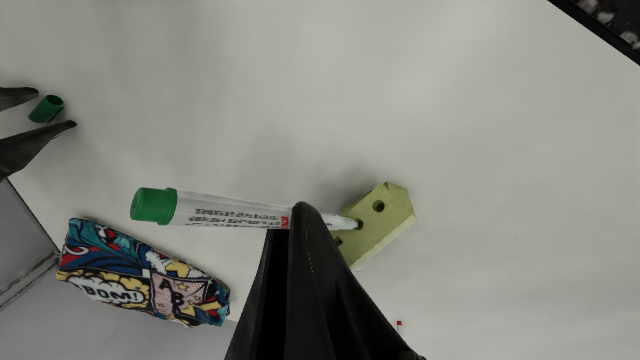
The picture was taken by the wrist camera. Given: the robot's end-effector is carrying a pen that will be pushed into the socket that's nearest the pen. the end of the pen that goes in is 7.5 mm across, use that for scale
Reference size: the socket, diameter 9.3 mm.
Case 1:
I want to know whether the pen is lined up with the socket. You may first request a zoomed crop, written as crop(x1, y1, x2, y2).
crop(310, 170, 410, 270)
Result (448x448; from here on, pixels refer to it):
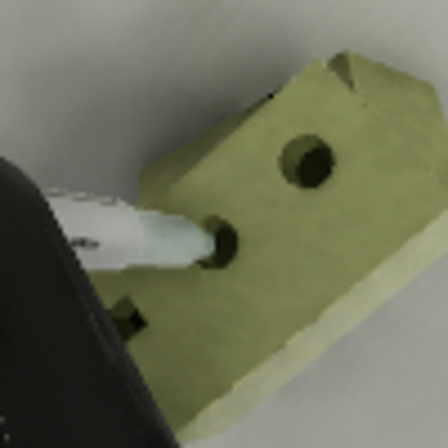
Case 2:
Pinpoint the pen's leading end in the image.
(214, 244)
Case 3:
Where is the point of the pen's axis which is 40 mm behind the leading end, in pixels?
(88, 232)
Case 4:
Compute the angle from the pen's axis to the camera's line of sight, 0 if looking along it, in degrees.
26°
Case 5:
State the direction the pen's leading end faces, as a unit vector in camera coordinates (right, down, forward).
[0.59, 0.22, 0.78]
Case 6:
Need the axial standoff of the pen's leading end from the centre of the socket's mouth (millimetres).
0.7 mm
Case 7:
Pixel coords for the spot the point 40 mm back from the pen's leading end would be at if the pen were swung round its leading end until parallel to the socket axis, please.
(118, 220)
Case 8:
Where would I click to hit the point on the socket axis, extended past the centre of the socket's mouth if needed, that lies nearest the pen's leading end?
(211, 242)
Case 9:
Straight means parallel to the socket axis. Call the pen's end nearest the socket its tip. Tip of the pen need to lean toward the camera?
No
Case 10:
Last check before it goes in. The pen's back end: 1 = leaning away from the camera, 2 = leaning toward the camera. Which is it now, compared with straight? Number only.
1
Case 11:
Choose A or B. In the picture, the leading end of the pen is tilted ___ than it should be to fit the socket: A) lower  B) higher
B
